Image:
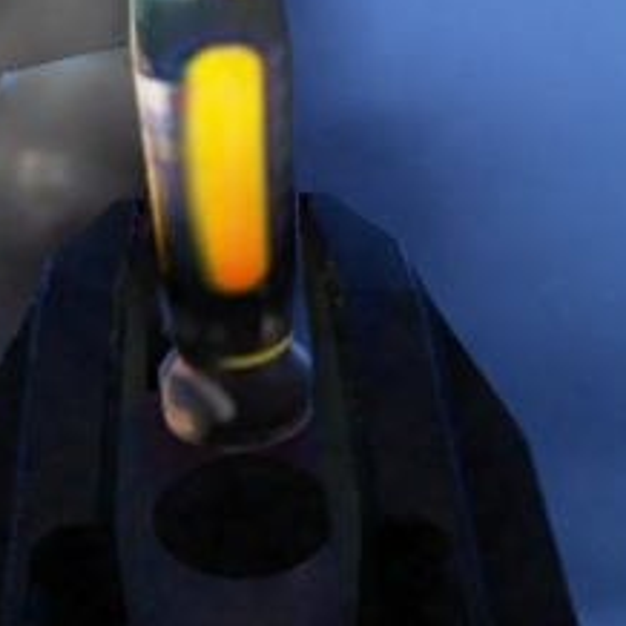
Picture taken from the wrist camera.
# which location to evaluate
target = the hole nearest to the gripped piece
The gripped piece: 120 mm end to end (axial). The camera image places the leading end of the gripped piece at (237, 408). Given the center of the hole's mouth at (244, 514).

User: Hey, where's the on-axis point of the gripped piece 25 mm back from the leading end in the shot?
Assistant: (225, 261)

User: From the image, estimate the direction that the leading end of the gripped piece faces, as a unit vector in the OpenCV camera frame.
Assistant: [0.10, 0.81, 0.59]

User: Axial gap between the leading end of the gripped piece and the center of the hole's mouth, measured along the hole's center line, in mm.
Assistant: 6.8 mm

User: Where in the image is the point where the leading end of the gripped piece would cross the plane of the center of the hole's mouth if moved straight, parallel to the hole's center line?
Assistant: (240, 444)

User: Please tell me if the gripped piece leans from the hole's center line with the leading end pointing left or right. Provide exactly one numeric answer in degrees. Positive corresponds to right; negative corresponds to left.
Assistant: +1

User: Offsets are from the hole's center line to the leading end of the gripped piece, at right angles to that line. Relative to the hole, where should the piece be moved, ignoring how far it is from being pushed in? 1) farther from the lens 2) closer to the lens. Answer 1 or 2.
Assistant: 2

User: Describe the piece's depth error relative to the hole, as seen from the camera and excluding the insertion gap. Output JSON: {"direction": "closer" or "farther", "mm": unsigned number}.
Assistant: {"direction": "farther", "mm": 10.8}

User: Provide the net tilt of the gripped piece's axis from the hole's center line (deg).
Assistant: 1
